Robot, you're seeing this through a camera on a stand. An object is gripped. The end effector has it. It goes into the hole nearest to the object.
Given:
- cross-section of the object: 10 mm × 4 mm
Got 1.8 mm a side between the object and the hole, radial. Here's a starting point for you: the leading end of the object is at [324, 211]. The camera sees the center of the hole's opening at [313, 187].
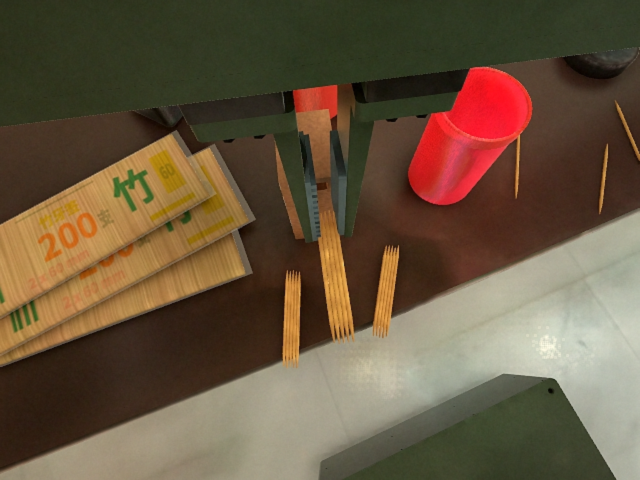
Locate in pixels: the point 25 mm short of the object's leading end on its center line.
[332, 261]
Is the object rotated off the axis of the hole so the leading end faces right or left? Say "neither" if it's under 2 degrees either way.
neither
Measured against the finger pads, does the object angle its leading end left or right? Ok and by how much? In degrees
Right, 0.2 degrees
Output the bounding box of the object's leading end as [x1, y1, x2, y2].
[315, 208, 333, 213]
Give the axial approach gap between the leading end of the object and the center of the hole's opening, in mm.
13.9 mm
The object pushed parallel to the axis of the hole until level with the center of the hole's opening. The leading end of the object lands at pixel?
[321, 185]
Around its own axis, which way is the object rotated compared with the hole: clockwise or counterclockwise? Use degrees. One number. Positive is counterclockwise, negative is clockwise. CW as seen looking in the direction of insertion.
+0.8
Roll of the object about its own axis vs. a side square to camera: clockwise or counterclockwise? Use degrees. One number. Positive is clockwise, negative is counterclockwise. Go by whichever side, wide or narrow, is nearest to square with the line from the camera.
+1.5
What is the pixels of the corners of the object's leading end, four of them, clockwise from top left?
[315, 211], [333, 208], [333, 211], [315, 213]
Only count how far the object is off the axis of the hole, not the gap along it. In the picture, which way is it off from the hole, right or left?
right
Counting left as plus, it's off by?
-3.8 mm
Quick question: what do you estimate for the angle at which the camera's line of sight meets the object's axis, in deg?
66.2 degrees
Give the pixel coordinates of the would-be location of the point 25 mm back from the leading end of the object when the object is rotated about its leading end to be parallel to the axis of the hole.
[331, 261]
